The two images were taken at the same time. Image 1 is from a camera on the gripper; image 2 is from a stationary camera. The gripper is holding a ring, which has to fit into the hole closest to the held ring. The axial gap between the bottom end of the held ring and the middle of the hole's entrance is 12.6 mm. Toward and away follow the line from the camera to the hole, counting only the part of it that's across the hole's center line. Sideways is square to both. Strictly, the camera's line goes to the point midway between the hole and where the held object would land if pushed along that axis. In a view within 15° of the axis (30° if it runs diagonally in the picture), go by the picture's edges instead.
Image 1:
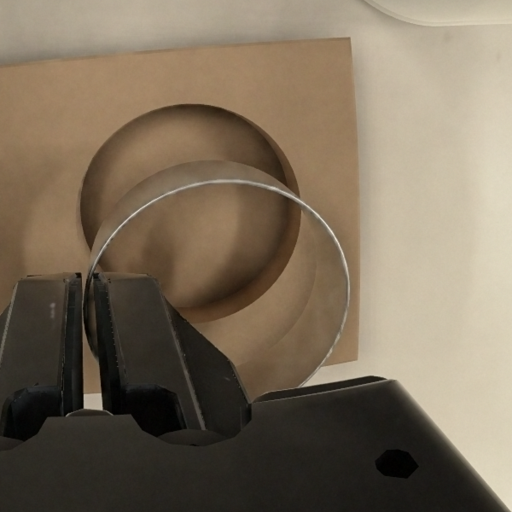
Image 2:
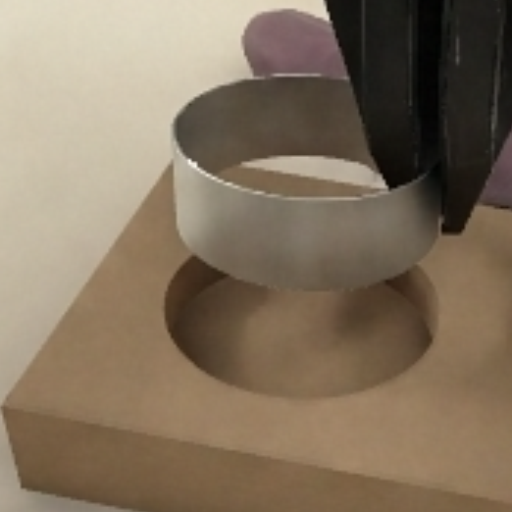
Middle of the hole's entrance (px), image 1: (190, 218)
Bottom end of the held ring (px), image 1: (207, 275)
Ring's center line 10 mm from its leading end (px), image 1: (214, 295)
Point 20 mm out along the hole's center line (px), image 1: (201, 243)
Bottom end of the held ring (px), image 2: (309, 216)
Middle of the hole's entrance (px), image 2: (304, 301)
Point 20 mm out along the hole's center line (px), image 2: (306, 210)
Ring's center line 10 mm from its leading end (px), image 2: (311, 167)
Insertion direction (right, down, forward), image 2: [-0.08, 0.77, 0.64]
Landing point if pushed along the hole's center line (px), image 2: (307, 270)
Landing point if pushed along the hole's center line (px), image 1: (200, 256)
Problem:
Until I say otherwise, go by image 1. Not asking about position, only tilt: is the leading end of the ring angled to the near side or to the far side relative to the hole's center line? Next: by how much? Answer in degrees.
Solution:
3 degrees to the near side
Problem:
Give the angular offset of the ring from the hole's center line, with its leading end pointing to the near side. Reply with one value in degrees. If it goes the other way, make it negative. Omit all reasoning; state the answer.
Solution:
3
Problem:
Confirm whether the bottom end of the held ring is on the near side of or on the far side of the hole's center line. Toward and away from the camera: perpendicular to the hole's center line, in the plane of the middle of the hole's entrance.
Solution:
Far side
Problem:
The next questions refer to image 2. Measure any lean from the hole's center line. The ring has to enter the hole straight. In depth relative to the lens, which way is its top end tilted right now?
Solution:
Away from the lens
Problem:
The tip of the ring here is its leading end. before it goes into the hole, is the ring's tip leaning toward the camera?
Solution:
yes
